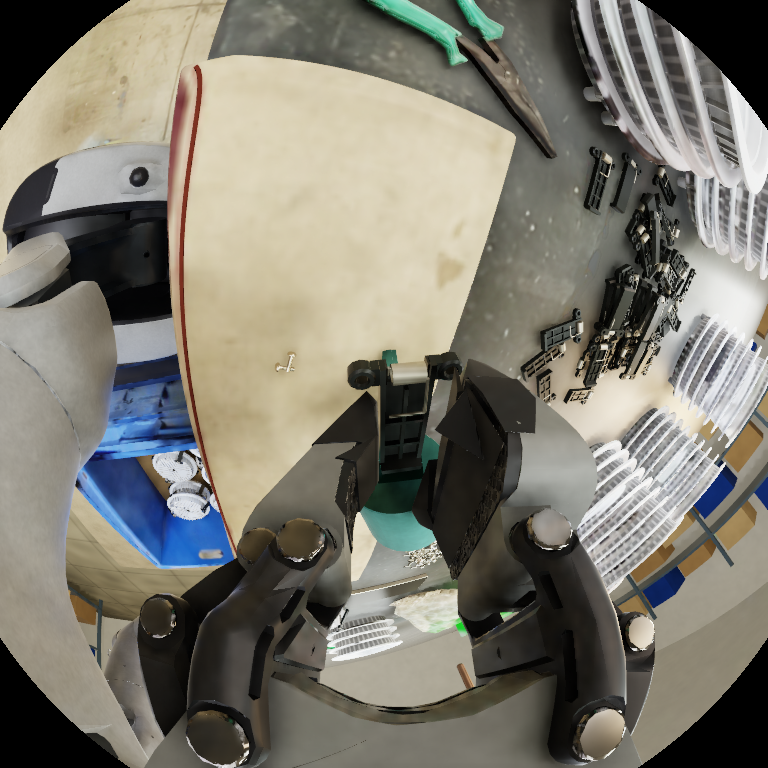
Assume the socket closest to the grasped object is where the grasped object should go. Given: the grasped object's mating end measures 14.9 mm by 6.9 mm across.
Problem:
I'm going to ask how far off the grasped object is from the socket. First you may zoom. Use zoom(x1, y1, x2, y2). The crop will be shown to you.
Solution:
zoom(310, 330, 520, 540)
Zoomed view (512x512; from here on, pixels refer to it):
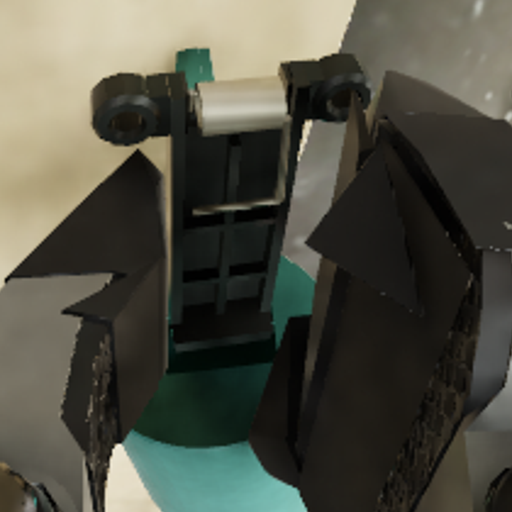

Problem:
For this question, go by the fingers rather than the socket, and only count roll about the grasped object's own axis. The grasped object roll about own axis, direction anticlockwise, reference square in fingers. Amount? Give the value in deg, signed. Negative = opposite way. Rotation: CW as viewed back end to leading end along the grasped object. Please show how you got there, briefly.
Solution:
Across its leading end, its midline runs from (170, 333) to (266, 319)
Square in the fingers, that would run from (169, 323) to (268, 328)
So it's rolled about 12° anticlockwise
So: 12

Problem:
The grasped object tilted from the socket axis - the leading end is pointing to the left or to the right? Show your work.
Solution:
Leading end at (219, 326)
30 mm back along its center line: (231, 200)
If it were straight, that would be at (187, 188)
The difference has a component of 39.6 px to the right
At about 8.21 px/mm, that's 39.6 / 8.21 = 4.8 mm
Its back end leans asin(4.8 / 30) = 9° that way, so its leading end points to the left
So: left

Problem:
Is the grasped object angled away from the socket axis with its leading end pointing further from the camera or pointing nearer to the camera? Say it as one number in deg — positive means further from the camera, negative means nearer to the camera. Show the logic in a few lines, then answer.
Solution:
Leading end at (219, 326)
30 mm back along its center line: (231, 200)
If it were straight, that would be at (187, 188)
The difference has a component of 18.8 px nearer to the camera
At about 5.8 px/mm, that's 18.8 / 5.8 = 3.2 mm
Its back end leans asin(3.2 / 30) = 6° that way, so its leading end points further from the camera
So: 6

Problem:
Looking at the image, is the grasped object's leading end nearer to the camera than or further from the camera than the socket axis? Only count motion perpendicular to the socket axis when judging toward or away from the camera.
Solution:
nearer

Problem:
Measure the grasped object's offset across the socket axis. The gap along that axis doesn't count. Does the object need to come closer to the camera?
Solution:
No.

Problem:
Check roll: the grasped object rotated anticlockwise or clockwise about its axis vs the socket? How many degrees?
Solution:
anticlockwise, 7°

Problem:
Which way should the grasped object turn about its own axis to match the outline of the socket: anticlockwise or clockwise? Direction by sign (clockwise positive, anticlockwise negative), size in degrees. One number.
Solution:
7

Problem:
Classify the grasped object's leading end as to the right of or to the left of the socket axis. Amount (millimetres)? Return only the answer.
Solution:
right, 1.8 mm

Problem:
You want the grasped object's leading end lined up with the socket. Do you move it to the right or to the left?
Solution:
left

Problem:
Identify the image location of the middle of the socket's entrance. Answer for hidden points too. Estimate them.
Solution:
(209, 336)

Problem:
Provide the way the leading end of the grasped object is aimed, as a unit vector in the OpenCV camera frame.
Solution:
[-0.01, 0.70, 0.71]

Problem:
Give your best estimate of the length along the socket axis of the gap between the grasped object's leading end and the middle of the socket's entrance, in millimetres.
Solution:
3.7 mm

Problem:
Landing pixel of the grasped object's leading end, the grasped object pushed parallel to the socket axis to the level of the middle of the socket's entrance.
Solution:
(222, 339)

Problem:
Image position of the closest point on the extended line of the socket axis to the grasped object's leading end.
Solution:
(205, 323)
